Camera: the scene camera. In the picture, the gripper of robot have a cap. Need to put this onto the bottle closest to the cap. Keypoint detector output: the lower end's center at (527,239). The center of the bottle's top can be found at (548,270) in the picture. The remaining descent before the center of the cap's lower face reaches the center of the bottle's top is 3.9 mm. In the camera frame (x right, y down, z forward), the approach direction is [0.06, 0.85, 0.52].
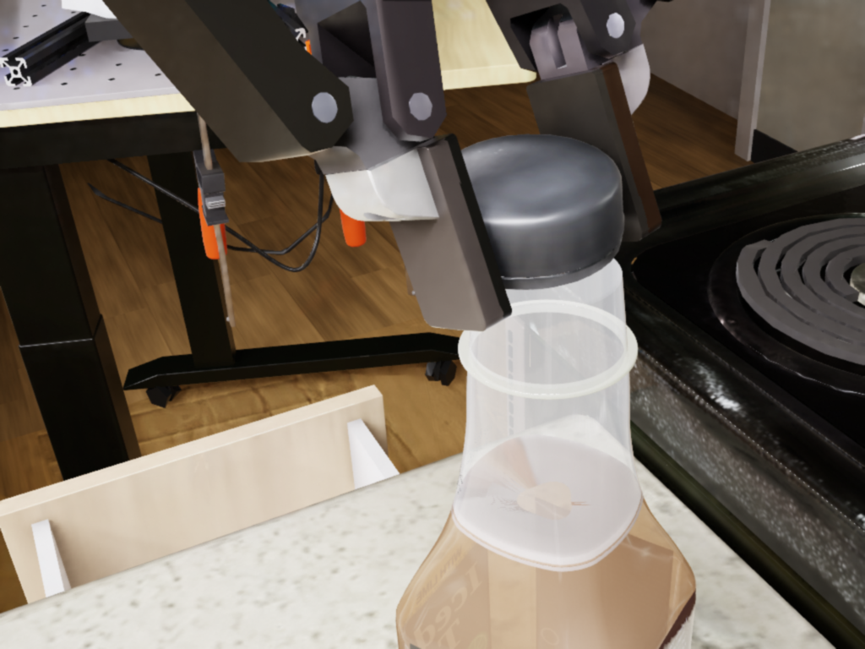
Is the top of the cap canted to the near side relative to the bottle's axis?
yes
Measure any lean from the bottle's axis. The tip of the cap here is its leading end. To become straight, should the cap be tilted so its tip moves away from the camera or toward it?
It should be tilted so its tip moves toward the camera.
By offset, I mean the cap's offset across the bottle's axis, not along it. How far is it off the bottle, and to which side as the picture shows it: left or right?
4 mm to the left
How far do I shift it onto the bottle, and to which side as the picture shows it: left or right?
4 mm to the right
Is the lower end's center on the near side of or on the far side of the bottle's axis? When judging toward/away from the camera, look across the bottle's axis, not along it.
far side
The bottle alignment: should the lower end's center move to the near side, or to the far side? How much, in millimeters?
7 mm to the near side
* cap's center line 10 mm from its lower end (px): (526,197)
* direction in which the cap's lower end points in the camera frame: [0.07, 0.81, 0.59]
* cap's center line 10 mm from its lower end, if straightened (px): (527,196)
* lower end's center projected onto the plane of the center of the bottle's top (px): (527,255)
